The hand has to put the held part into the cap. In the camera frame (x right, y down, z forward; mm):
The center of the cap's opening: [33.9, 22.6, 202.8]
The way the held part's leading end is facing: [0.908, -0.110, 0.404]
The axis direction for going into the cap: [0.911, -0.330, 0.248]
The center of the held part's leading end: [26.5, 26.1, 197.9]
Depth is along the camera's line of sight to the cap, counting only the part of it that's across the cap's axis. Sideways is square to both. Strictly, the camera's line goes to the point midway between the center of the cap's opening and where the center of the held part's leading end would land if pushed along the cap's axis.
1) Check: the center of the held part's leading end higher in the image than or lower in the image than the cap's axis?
lower

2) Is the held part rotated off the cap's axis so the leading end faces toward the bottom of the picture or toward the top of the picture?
down

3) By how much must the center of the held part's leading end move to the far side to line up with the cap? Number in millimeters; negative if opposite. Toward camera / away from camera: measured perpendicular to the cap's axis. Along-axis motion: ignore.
2.6

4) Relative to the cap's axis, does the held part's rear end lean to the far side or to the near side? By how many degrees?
12° to the near side
